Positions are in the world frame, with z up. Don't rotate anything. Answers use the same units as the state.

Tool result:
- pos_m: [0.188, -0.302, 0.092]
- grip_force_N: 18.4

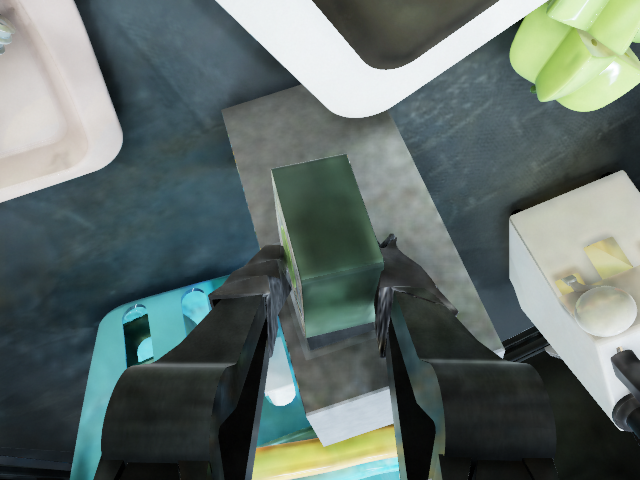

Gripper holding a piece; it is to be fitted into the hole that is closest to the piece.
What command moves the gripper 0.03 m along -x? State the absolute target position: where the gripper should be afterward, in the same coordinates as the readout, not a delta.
[0.158, -0.302, 0.092]
